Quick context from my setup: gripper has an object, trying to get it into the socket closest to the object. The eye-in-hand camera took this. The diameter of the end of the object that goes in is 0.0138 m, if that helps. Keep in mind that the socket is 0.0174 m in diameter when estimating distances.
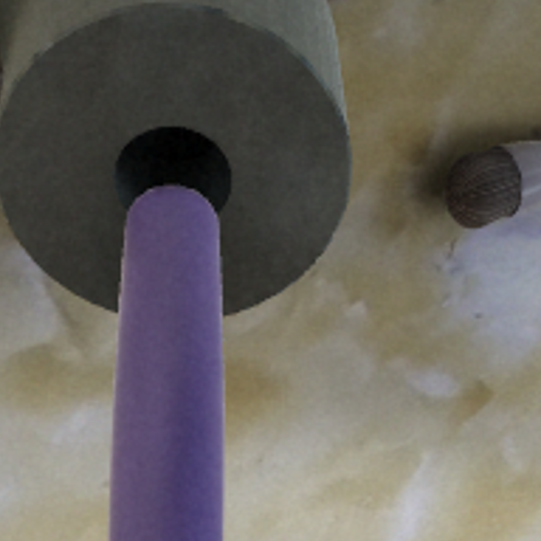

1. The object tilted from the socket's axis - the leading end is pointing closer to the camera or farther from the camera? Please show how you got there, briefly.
If it were straight, the object would be seen about 33° from end-on
It's seen about 49° from end-on
Its rear end leans 49 - 33 = 16° farther from the camera, so its leading end points closer to the camera
So: closer

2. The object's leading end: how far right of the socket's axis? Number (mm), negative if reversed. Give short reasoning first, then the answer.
Leading end at (172, 199), socket at (172, 180)
Gap along the axis ≈ 11.8 mm
Pushed straight in, it lands at (174, 153)
Its miss has a component of 0.5 px right
Scale that way ≈ 6.85 px/mm
Offset = 0.5 / 6.85 = 0.1 mm
So: 0.1

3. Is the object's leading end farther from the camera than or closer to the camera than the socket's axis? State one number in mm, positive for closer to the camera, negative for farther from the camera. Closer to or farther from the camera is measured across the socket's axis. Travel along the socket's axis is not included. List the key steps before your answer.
Leading end at (172, 199), socket at (172, 180)
Gap along the axis ≈ 11.8 mm
Pushed straight in, it lands at (174, 153)
Its miss has a component of 27.4 px closer to the camera
Scale that way ≈ 6.08 px/mm
Offset = 27.4 / 6.08 = 4.5 mm
So: 4.5

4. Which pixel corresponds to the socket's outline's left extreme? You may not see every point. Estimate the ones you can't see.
(113, 177)

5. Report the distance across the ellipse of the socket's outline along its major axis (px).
119

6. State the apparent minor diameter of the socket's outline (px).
104

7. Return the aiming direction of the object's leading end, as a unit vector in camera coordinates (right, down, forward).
[-0.01, -0.91, 0.42]

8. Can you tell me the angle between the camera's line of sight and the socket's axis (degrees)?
32

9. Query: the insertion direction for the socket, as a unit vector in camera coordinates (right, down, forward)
[-0.02, -0.76, 0.65]

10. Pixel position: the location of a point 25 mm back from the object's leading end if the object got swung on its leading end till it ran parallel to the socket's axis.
(170, 310)
